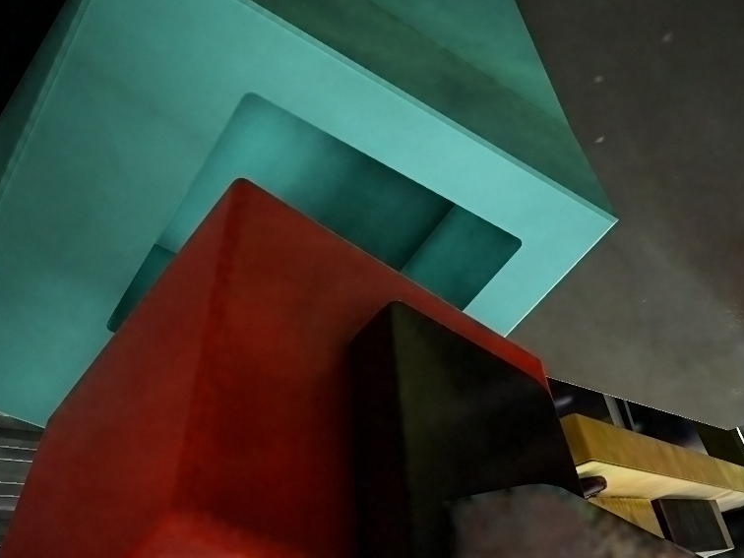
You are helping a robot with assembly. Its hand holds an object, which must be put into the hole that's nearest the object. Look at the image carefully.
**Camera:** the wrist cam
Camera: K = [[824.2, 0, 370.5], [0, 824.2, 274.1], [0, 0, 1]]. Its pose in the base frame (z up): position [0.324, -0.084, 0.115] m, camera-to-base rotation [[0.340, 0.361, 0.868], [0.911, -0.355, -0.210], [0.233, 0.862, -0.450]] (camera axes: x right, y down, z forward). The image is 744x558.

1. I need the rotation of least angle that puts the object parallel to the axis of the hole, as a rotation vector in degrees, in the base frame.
[-1, 1, 0]
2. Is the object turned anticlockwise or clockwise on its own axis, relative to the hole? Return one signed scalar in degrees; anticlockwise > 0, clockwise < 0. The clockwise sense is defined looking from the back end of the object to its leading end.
-5
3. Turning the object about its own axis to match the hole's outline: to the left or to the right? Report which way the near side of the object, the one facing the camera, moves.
Left
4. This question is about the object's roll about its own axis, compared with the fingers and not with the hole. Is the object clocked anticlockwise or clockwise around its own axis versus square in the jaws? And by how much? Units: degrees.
0°
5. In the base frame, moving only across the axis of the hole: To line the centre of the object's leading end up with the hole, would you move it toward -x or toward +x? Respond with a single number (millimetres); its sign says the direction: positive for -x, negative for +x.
-2.5
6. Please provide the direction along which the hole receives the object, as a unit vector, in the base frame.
[0.45, 0.00, -0.89]
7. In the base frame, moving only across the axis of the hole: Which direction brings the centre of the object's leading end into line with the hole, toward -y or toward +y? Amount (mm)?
+y, 1.0 mm
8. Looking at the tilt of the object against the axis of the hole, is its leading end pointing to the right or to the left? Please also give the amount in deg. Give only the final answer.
Right, 1°
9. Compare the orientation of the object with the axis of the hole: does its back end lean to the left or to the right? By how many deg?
Left, 1°
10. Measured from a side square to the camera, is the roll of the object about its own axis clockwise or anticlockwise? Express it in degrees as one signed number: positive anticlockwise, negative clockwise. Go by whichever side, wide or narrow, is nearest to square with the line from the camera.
-33
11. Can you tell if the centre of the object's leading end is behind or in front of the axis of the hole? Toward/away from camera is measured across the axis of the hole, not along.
In front
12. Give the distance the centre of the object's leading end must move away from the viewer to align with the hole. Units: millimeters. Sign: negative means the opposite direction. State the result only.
2.0
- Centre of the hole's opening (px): [309, 286]
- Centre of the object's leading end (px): [292, 388]
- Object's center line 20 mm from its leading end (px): [285, 516]
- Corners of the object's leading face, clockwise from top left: [239, 169], [544, 358], [328, 539], [46, 418]
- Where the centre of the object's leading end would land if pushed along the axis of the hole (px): [295, 275]
